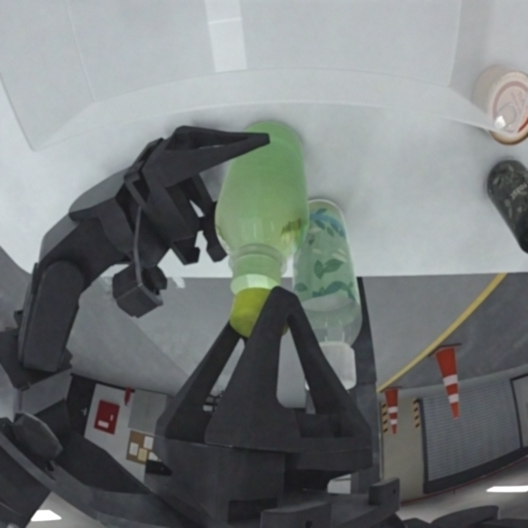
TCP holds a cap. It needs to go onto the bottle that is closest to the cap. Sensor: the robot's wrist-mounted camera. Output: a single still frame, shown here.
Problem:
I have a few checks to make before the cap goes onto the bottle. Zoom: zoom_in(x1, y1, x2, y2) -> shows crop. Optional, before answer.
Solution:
zoom_in(190, 220, 320, 350)
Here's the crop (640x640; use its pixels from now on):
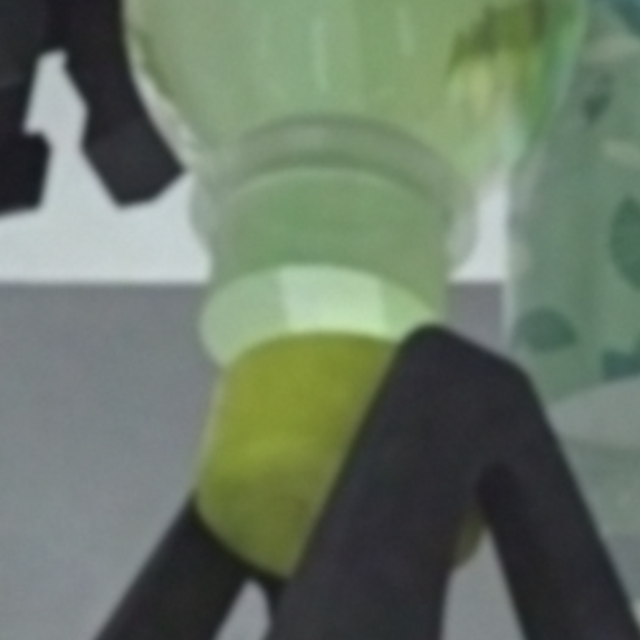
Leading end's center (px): [356, 417]
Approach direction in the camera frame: [0.06, -0.78, 0.63]
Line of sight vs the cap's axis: 57 deg
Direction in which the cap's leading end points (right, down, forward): [0.14, -0.74, 0.66]
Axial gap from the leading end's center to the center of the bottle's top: 5.8 mm
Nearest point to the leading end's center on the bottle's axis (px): [317, 386]
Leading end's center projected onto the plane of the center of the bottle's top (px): [360, 370]
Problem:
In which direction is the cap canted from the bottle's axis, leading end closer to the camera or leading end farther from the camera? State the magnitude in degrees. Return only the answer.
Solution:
Farther, 3 deg
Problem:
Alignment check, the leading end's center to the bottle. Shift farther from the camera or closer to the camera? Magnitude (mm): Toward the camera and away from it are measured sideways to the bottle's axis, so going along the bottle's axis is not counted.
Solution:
Closer, 5.5 mm
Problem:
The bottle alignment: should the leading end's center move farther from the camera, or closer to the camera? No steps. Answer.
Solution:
Closer
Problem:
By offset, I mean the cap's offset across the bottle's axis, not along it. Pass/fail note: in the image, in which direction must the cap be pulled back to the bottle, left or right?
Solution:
Left
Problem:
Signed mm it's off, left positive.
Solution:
-4.4 mm
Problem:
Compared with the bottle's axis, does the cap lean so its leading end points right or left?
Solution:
Right
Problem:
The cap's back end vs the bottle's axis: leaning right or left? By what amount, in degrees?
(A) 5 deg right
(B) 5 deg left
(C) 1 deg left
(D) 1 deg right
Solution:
B
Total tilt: 6 deg
